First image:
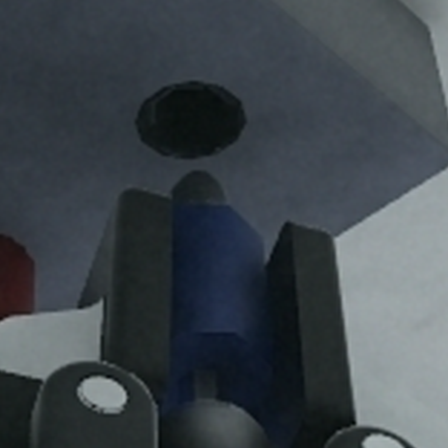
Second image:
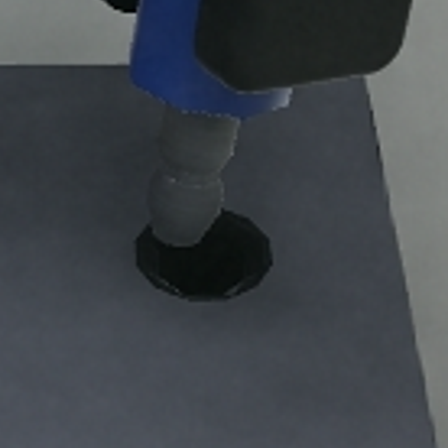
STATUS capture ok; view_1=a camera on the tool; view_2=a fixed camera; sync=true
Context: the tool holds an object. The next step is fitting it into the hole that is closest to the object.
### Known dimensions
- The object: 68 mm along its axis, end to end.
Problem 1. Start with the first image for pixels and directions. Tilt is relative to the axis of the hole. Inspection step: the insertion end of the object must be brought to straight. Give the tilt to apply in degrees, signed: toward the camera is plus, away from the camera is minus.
17°
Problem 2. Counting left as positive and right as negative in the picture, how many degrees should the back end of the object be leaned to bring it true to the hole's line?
-2°
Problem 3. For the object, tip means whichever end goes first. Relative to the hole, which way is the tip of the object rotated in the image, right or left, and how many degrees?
Right, 2 degrees
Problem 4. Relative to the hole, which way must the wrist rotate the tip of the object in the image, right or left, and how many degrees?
Left, 2 degrees
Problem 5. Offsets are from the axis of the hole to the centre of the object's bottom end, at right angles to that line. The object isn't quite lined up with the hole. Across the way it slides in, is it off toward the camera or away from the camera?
away
